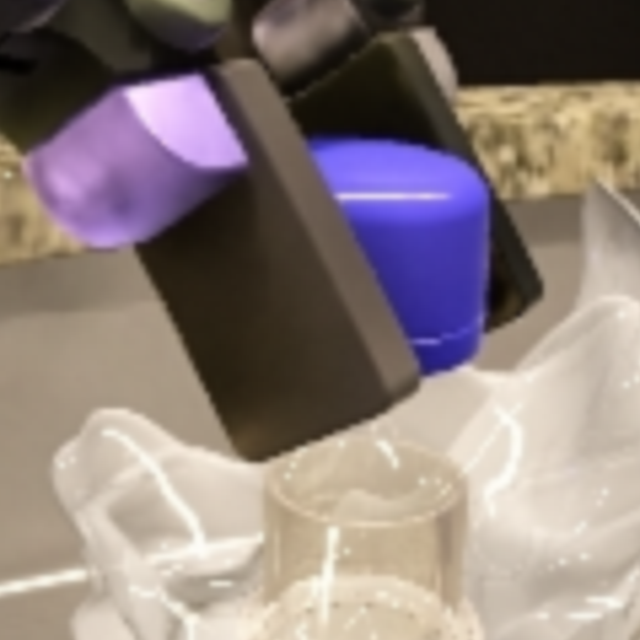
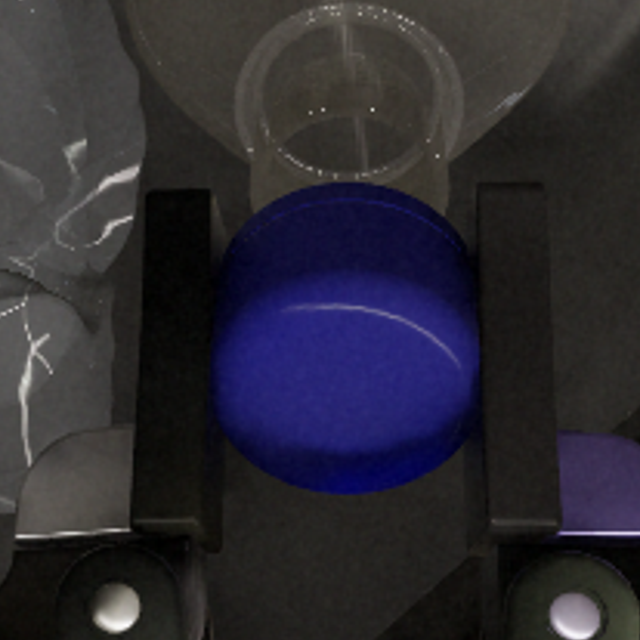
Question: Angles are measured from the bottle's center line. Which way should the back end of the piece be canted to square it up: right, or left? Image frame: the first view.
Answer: It should be canted left.
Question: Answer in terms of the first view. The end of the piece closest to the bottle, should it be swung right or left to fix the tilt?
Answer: It should be swung right.
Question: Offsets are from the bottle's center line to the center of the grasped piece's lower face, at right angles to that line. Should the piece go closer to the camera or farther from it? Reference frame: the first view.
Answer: Closer
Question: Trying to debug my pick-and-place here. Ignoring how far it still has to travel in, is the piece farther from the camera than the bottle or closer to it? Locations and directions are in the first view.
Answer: Farther
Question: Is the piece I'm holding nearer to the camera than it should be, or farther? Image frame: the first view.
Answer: It's farther than it should be.
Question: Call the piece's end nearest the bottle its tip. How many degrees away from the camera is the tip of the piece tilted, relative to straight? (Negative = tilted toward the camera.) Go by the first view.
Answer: 1.7°
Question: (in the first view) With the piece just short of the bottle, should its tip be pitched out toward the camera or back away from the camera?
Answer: Out toward the camera
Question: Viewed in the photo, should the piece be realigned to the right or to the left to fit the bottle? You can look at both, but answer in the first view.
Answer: Right
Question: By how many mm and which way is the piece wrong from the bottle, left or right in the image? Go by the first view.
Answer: 1.7 mm left
